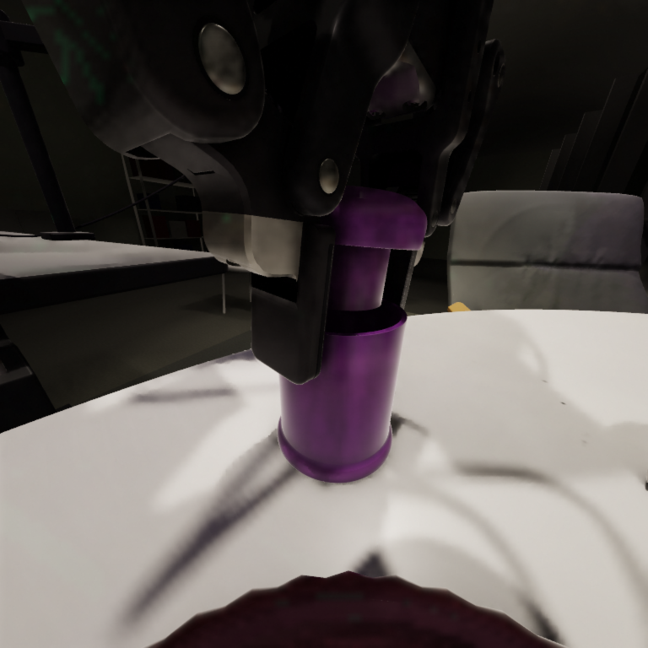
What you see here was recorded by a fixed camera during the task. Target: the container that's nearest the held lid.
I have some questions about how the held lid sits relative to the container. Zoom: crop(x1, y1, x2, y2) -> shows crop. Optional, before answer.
crop(220, 170, 450, 400)
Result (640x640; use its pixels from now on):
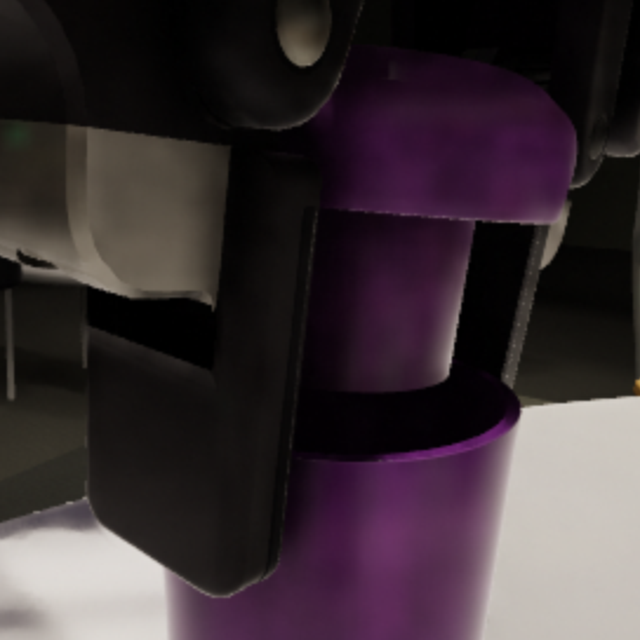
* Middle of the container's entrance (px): (334, 385)
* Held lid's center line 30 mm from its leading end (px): (356, 76)
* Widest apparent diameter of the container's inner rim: 340 px
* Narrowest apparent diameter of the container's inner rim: 110 px
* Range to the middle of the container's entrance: 7.9 cm
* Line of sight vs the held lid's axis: 76°
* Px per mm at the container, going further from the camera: 2.7
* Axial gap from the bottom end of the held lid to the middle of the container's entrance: 3.1 mm
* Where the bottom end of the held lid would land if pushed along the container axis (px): (325, 379)
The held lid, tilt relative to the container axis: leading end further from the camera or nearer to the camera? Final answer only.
Nearer
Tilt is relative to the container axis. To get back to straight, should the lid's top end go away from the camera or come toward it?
Toward
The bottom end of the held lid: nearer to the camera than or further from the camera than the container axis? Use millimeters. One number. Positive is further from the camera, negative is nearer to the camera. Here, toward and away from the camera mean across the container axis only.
+2.0
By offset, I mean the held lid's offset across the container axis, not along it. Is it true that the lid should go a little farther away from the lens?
No
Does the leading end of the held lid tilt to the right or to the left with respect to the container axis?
Left
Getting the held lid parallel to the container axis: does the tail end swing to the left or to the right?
Left
